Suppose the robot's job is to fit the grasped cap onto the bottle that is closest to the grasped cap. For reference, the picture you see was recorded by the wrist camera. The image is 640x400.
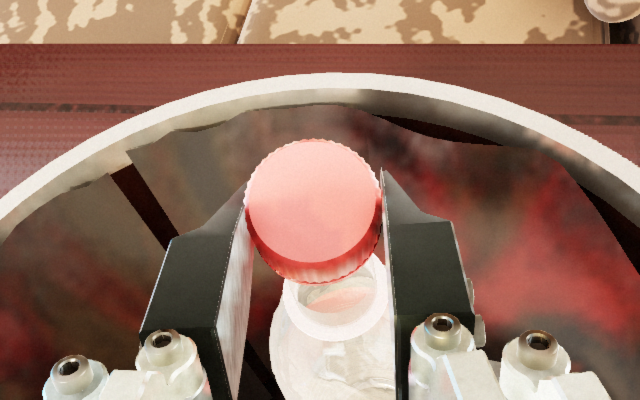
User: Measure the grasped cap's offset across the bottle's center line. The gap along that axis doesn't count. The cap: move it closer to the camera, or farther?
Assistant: Farther

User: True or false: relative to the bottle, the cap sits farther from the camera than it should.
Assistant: False

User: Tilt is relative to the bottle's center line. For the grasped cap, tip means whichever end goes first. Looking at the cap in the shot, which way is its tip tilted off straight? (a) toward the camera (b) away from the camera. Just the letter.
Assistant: b

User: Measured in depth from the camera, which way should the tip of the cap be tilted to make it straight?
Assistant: Toward the camera
